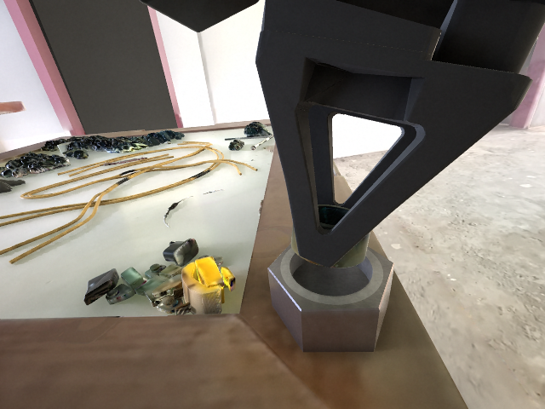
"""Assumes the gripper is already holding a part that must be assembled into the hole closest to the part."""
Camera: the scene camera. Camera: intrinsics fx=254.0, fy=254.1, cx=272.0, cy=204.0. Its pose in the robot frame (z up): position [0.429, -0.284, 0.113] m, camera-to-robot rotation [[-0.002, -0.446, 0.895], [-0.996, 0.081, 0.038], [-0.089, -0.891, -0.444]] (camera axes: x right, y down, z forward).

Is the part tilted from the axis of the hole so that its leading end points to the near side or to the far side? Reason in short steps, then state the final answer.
If it were straight, the part would be seen about 53° from end-on
It's seen about 64° from end-on
Its upper end leans 64 - 53 = 11° to the far side, so its leading end points to the near side
Final answer: Near side
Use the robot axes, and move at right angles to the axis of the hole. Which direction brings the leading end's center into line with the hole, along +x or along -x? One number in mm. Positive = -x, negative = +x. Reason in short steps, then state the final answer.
Move right ≈ 1.3 mm, along [-0.20, -0.98, 0.00]
Move to the far side ≈ -6.4 mm, along [0.98, -0.20, 0.00]
x: 1.3 × -0.2 + -6.4 × 0.98 = -6.5 mm
Final answer: 6.5
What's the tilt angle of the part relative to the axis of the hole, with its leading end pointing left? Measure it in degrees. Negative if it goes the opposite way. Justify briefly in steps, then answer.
Leading end at [327, 249]
10 mm back along its center line: [329, 230]
If it were straight, that would be at [327, 232]
The difference has a component of 2.7 px right
At about 2.17 px/mm, that's 2.7 / 2.17 = 1.2 mm
Its upper end leans asin(1.2 / 10) = 7° that way, so its leading end points left
Final answer: 7
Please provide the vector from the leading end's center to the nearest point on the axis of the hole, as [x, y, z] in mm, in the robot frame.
[-6.5, 0.0, 0.0]
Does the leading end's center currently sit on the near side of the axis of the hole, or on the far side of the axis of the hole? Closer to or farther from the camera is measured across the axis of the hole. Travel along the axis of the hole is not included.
Far side
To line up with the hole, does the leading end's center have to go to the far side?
No
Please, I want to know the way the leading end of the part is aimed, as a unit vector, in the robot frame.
[-0.15, 0.16, -0.98]
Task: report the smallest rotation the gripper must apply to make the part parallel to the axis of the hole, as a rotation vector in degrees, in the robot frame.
[-9, -8, 0]
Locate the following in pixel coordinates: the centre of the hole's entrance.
[329, 265]
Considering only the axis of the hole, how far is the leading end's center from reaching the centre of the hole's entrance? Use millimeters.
4.3 mm
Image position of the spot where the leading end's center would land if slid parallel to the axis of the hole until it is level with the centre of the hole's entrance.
[326, 256]
